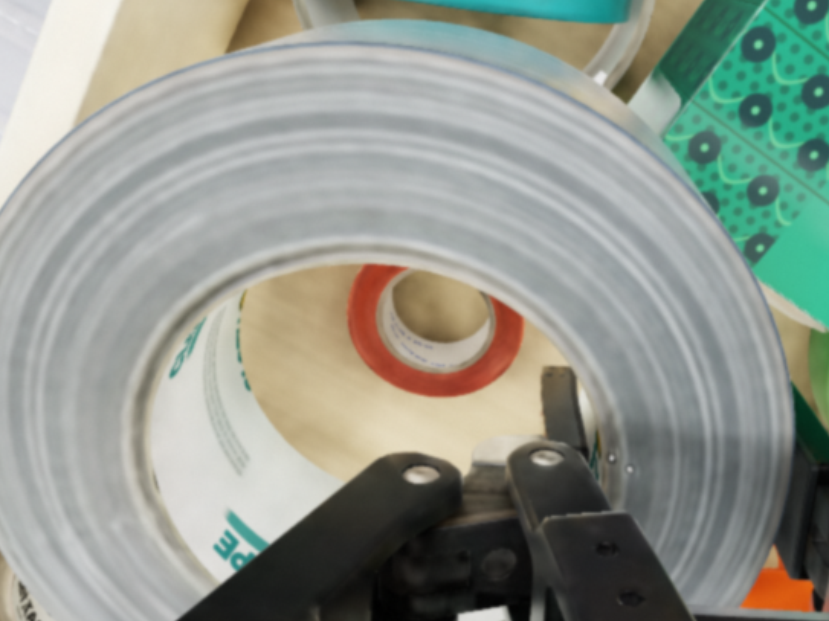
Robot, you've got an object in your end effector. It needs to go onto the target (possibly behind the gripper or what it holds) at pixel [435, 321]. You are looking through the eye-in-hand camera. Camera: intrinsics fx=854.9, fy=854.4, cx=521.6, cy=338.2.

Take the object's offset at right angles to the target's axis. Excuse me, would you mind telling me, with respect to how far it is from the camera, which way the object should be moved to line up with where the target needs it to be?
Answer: Farther from the camera
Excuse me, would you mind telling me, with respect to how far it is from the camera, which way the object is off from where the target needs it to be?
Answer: Too near the camera
